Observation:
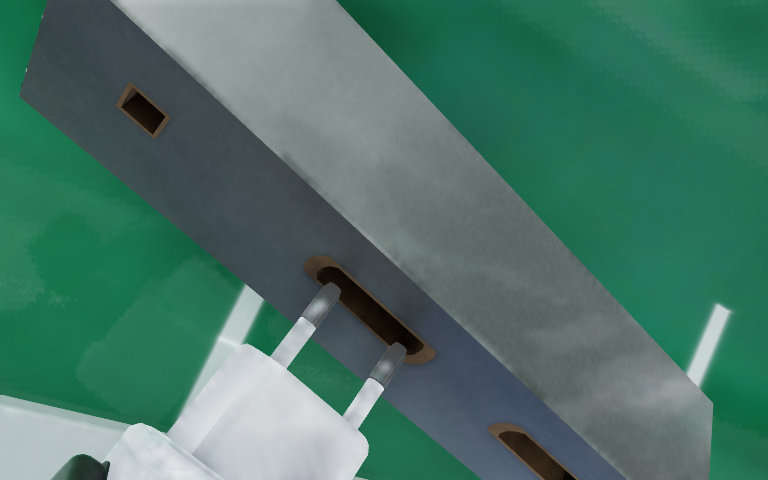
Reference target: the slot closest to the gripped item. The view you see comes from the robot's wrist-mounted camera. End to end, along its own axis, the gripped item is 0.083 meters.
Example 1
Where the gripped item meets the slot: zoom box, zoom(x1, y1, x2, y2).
zoom(200, 170, 500, 470)
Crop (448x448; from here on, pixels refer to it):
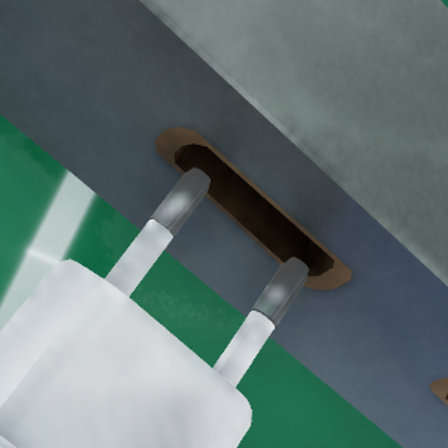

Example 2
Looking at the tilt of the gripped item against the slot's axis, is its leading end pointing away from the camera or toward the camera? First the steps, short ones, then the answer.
If it were straight, the gripped item would be seen about 59° from end-on
It's seen about 73° from end-on
Its back end leans 73 - 59 = 14° away from the camera, so its leading end points toward the camera
So: Toward

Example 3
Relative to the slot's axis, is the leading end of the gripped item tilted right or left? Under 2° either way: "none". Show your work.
Leading end at (253, 217)
30 mm back along its center line: (111, 417)
If it were straight, that would be at (143, 425)
The difference has a component of 33.1 px left
At about 8.78 px/mm, that's 33.1 / 8.78 = 3.8 mm
Its back end leans asin(3.8 / 30) = 7° that way, so its leading end points right
So: Right

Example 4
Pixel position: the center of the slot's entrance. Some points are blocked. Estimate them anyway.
(255, 212)

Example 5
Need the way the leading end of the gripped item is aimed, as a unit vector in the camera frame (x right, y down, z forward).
[0.55, -0.73, 0.40]

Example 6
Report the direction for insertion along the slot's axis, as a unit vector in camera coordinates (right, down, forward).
[0.39, -0.69, 0.62]

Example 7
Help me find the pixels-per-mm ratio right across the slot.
7.6

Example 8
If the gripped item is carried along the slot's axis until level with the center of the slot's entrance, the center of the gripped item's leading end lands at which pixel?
(255, 213)

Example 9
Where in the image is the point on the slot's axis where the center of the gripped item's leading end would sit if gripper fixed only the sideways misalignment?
(253, 216)
